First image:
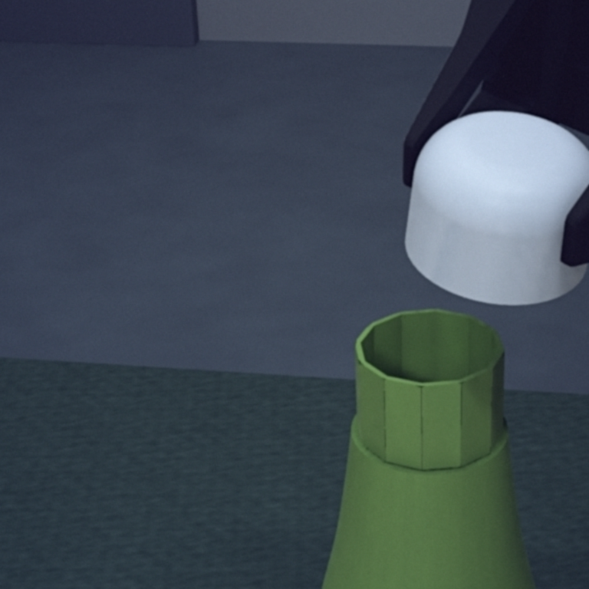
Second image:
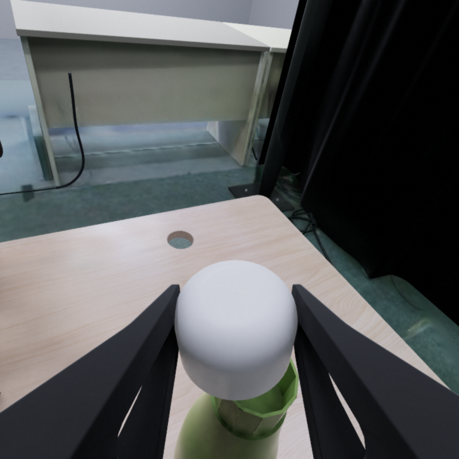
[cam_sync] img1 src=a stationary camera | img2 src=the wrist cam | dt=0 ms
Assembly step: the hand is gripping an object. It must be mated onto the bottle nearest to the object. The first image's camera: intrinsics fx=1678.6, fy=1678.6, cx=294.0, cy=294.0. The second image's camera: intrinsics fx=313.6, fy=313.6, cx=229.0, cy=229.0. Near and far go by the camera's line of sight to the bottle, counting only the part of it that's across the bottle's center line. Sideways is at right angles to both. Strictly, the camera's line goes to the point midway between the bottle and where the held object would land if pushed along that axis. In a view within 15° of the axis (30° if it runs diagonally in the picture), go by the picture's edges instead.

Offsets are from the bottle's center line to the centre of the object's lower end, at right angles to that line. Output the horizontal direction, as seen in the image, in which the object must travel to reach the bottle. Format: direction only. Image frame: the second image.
right
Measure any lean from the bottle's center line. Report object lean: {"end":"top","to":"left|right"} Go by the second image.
{"end":"top","to":"left"}
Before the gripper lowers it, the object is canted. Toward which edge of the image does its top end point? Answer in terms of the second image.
Left
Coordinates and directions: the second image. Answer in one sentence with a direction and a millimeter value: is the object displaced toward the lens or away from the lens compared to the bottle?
It is displaced 9.8 mm toward the lens.
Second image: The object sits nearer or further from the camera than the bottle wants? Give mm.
Nearer, 9.8 mm.
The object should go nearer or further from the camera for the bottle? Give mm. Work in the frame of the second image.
Further, 9.8 mm.
